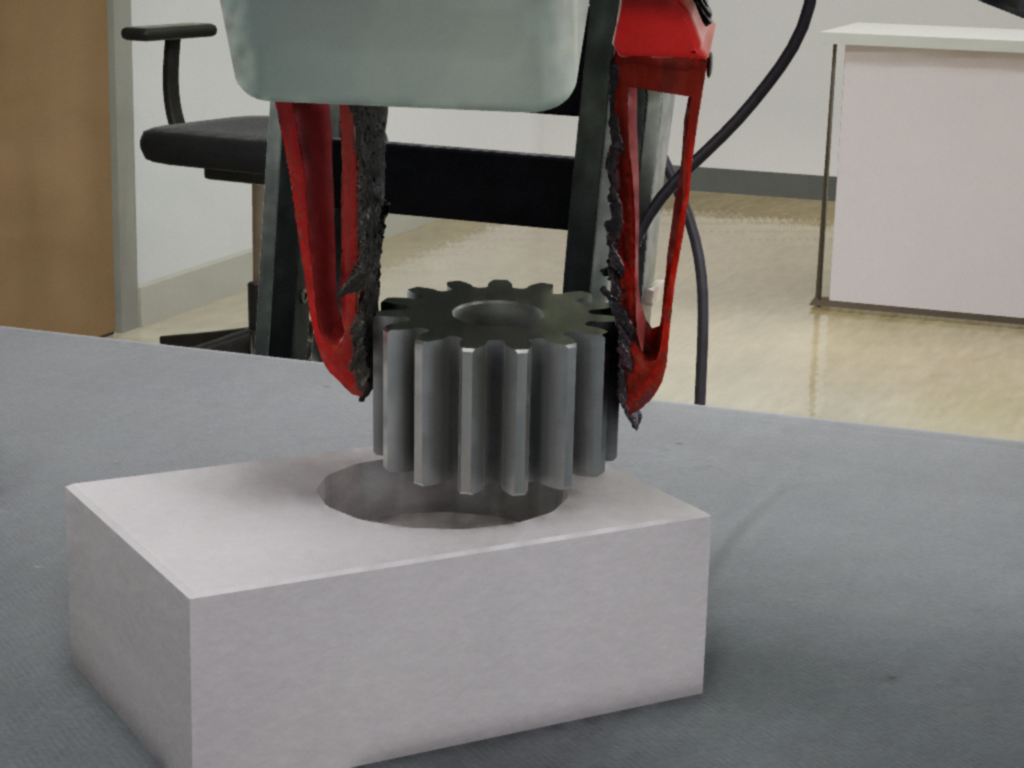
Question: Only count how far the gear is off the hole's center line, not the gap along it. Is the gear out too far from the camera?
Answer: No
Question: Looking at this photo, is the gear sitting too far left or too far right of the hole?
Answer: It's sitting too far right.
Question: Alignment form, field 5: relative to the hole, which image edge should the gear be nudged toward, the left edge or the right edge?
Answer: Left edge
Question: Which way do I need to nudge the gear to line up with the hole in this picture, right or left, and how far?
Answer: Left, 9 mm
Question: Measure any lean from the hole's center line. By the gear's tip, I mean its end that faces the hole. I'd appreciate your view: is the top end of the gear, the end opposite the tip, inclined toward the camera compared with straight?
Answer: Yes
